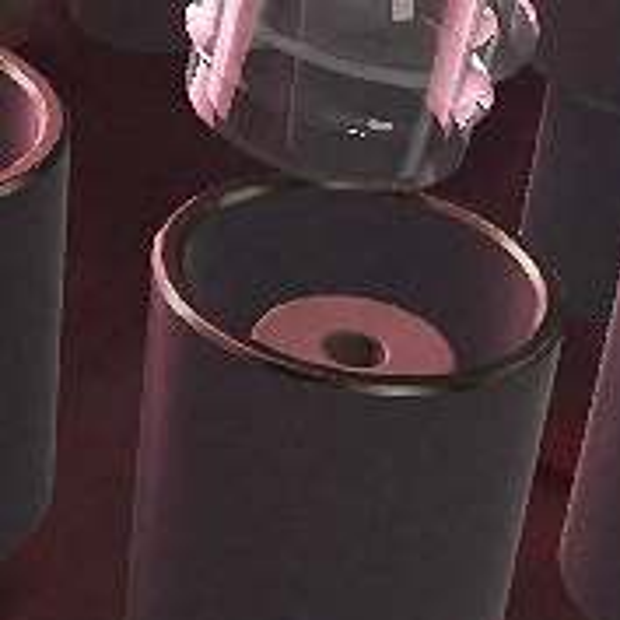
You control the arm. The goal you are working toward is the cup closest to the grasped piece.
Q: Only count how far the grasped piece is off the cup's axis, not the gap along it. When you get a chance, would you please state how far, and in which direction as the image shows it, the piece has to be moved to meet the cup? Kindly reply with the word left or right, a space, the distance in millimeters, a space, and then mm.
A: right 5.3 mm

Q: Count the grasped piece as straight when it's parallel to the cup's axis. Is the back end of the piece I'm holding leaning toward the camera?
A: Yes.

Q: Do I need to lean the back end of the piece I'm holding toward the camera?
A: No.

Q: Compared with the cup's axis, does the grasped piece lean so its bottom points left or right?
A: left

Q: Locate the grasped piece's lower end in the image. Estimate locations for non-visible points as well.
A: (329, 112)

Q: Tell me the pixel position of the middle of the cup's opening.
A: (366, 271)

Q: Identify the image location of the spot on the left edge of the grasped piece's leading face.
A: (186, 73)

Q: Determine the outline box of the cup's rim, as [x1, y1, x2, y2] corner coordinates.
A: [181, 181, 542, 371]

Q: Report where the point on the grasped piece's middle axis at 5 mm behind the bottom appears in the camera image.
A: (341, 64)

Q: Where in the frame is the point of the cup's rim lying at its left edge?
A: (182, 241)

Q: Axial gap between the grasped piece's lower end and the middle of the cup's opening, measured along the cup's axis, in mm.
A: 16.6 mm

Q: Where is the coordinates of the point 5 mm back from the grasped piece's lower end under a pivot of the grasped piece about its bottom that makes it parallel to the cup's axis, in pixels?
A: (335, 62)

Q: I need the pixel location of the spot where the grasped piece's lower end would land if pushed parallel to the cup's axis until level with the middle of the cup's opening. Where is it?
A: (309, 266)

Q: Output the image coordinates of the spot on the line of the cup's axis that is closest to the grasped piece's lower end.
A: (388, 118)

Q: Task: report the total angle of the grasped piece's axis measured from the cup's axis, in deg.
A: 6.0
